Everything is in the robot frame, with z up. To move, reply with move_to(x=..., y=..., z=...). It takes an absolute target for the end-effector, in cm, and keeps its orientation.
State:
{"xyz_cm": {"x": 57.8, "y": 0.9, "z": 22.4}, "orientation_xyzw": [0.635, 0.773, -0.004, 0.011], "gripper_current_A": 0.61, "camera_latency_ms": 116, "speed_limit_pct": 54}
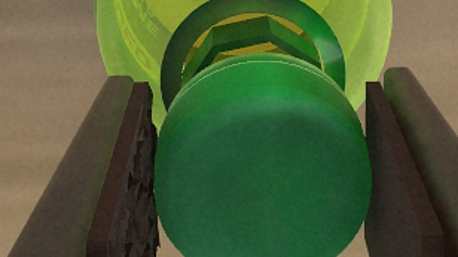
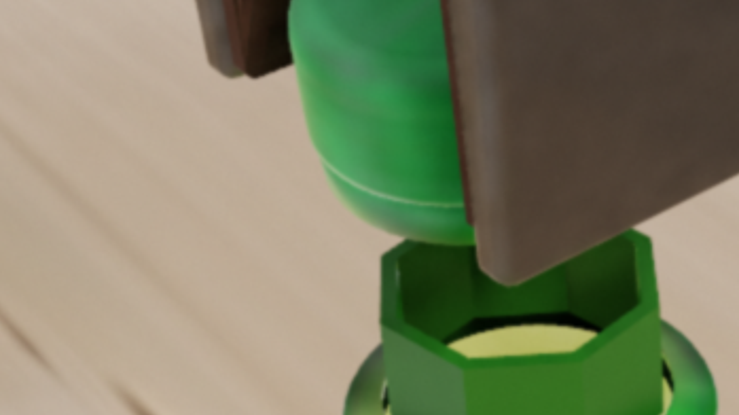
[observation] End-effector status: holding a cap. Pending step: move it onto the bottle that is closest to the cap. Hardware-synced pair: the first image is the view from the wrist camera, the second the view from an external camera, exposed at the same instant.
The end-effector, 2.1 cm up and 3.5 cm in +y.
move_to(x=57.8, y=4.4, z=24.5)
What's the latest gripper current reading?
0.61 A
